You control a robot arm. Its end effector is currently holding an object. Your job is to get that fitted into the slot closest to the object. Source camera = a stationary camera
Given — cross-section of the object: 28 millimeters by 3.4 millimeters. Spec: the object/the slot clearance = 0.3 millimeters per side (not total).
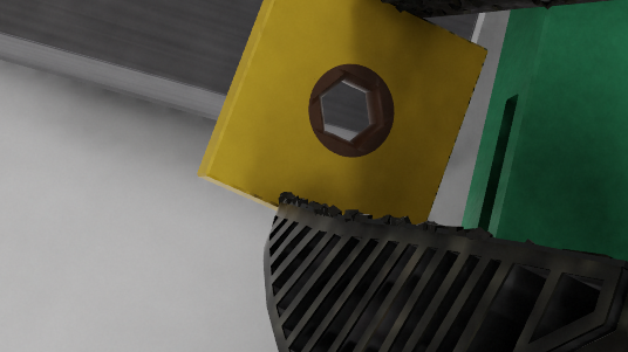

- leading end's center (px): (444, 157)
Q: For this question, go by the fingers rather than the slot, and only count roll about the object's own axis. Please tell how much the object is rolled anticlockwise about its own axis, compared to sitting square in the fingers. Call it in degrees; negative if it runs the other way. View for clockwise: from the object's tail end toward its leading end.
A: -1
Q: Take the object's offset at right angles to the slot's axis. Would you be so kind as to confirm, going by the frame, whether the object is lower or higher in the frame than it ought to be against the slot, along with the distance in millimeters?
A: Higher, 3.8 mm
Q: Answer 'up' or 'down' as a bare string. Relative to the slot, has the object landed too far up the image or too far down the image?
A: up
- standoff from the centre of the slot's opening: 0.88 cm
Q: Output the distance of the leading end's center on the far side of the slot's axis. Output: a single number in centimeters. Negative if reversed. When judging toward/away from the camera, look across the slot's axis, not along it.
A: -0.57
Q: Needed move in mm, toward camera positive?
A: -5.7 mm
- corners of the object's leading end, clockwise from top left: (476, 52), (489, 49), (412, 265), (399, 265)
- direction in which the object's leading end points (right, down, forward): [0.88, 0.39, 0.28]
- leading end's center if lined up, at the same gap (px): (422, 183)
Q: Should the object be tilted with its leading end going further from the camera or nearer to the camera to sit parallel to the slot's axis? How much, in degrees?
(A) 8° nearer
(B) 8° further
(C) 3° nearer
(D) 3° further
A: A
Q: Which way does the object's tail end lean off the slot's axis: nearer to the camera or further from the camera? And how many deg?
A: nearer, 8°
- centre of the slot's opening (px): (488, 203)
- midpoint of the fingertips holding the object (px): (319, 101)
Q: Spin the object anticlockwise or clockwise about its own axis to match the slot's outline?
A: anticlockwise
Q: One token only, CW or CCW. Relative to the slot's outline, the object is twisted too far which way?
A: CW
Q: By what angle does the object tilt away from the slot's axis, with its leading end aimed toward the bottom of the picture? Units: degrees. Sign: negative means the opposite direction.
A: 7
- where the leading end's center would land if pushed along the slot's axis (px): (512, 178)
